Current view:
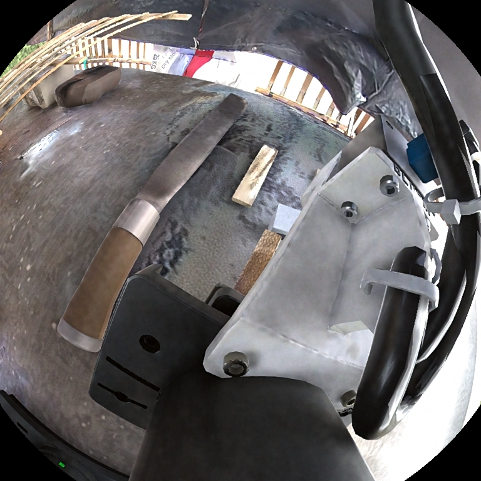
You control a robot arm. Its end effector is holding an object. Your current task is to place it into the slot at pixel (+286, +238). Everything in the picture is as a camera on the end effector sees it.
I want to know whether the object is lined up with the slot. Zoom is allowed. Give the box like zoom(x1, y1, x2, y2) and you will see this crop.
zoom(220, 200, 340, 320)
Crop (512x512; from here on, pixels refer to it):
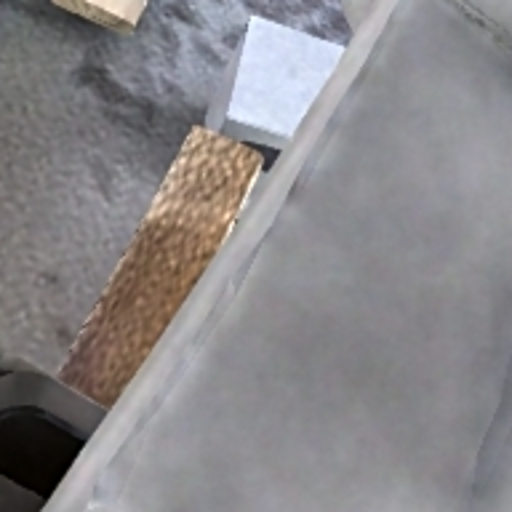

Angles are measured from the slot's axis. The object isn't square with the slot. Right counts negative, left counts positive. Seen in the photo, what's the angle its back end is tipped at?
12°

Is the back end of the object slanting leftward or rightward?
It slants leftward.

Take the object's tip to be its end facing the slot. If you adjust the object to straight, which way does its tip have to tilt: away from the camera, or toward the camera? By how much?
Away from the camera, 6 degrees

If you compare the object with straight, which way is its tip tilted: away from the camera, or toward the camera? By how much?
Toward the camera, 6 degrees

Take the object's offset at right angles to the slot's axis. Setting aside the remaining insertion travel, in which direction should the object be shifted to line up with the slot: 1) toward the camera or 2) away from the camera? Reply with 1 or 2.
2

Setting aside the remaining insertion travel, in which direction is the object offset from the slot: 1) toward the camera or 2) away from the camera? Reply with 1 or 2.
1

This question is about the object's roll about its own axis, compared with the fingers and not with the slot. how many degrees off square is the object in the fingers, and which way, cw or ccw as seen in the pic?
22° ccw

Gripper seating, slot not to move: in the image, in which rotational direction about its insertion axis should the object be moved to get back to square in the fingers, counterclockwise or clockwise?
Clockwise

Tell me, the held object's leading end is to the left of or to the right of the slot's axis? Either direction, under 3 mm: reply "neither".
left

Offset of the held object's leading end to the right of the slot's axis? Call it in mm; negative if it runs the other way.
-12
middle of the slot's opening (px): [282, 164]
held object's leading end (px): [228, 144]
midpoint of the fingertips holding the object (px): [55, 456]
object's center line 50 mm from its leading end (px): [110, 371]
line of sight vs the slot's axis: 58°
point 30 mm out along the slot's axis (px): [255, 294]
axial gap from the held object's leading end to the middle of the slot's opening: 5 mm
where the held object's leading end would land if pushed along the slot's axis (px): [232, 125]
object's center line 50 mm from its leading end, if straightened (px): [167, 385]
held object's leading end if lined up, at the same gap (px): [278, 182]
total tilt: 14°
